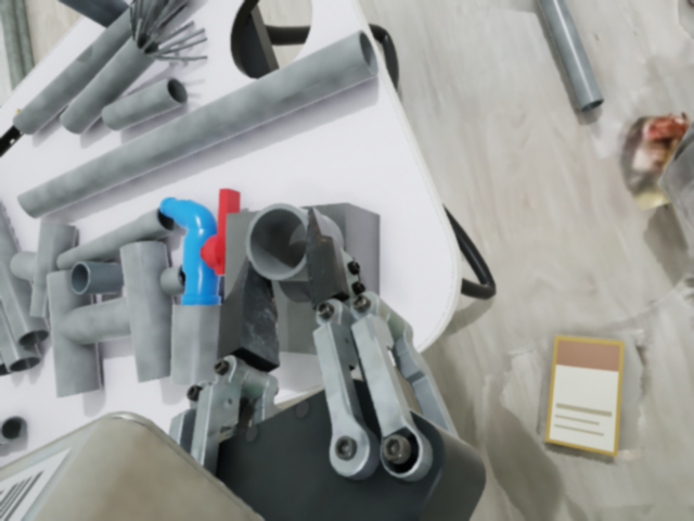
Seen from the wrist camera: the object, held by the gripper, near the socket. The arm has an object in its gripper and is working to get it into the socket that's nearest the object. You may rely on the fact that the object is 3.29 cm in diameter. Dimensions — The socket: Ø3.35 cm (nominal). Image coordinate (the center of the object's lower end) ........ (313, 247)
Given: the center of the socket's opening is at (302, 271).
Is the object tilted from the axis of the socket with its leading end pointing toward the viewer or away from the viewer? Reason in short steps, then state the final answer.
If it were straight, the object would be seen about 32° from end-on
It's seen about 28° from end-on
Its tail end leans 32 - 28 = 4° toward the viewer, so its leading end points away from the viewer
Answer: Away

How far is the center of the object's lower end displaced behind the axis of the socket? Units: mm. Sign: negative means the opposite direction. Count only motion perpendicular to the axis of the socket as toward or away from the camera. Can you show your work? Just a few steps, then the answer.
Leading end at (313, 247), socket at (302, 271)
Gap along the axis ≈ 11.9 mm
Pushed straight in, it lands at (325, 249)
Its miss has a component of 20.6 px toward the viewer
Scale that way ≈ 1.61 px/mm
Offset = 20.6 / 1.61 = 12.8 mm
Answer: -12.8
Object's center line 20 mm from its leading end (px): (293, 244)
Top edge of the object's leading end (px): (316, 214)
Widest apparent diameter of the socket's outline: 63 px
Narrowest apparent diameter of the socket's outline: 52 px
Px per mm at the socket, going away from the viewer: 1.6
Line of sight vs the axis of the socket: 34°
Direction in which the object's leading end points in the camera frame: [0.39, 0.05, 0.92]
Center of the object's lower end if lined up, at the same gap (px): (289, 271)
